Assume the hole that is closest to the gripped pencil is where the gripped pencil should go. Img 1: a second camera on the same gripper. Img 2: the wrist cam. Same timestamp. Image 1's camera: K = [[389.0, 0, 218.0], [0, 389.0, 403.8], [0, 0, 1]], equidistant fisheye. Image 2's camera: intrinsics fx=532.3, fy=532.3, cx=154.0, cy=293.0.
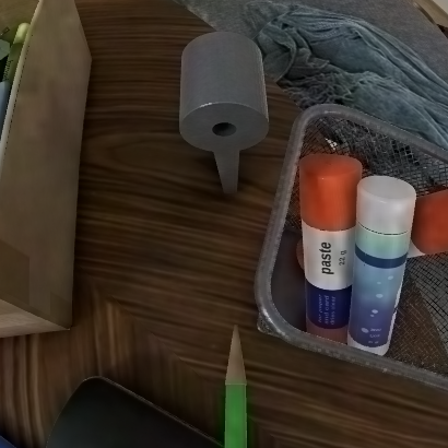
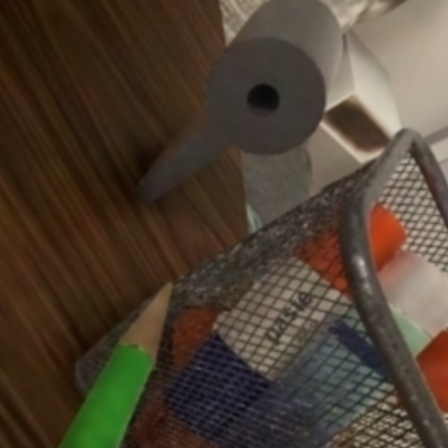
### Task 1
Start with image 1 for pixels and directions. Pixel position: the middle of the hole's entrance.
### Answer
[224, 129]

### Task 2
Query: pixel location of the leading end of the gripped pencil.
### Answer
[235, 324]

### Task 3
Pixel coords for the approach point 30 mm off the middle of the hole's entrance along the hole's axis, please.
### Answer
[225, 181]

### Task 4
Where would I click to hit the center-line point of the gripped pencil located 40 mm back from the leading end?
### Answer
[235, 420]

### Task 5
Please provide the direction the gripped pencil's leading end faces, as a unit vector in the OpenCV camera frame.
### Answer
[0.00, -1.00, 0.00]

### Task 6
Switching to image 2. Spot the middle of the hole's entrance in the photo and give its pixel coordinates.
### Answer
[263, 100]

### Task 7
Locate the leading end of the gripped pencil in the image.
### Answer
[170, 284]

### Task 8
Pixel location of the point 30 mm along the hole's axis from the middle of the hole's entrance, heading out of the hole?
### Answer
[243, 139]

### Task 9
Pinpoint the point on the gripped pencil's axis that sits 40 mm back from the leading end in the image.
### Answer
[103, 419]

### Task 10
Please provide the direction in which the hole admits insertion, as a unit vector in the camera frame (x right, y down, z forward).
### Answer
[0.35, -0.64, 0.68]

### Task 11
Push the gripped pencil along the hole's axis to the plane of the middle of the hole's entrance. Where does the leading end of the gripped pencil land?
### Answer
[258, 113]

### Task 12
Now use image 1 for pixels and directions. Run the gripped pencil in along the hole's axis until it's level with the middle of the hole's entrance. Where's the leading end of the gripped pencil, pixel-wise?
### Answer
[229, 134]

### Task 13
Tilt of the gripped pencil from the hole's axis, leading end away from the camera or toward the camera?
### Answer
Away

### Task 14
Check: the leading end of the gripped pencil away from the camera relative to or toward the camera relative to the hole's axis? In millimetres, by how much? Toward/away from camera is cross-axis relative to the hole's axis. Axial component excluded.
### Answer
Away, 4.1 mm

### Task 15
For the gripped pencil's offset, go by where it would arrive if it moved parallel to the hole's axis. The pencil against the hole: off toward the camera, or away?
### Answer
away

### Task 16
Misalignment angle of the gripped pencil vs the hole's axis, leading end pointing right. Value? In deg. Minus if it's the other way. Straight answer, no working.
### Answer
1

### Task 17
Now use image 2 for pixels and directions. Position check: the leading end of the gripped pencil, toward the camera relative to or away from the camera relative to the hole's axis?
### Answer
Away

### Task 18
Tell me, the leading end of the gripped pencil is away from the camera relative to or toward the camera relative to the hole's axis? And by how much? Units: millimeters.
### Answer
Away, 4.8 mm
